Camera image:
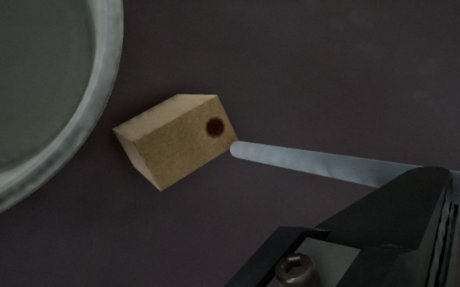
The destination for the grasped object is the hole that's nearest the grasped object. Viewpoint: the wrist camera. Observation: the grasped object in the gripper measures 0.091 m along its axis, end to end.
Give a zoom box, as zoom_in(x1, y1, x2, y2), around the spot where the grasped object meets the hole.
zoom_in(170, 110, 290, 230)
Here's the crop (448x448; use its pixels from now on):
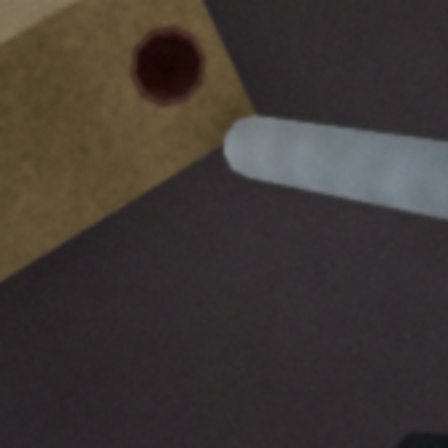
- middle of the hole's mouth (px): (168, 66)
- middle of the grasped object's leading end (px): (247, 145)
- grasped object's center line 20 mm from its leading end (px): (362, 165)
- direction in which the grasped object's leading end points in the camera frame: [-0.51, -0.08, 0.86]
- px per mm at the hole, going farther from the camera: 9.2
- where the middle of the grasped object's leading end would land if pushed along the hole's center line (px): (243, 144)
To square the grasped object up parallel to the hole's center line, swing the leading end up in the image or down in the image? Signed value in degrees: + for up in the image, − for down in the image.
4
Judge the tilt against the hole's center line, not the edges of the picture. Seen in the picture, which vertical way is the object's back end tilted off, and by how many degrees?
Up, 4°
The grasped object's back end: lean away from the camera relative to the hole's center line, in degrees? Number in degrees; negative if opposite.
4
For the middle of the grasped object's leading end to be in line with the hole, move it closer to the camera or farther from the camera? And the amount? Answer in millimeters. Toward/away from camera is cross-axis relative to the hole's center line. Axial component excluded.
10.4 mm closer
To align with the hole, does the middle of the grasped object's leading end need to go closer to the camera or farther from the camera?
closer
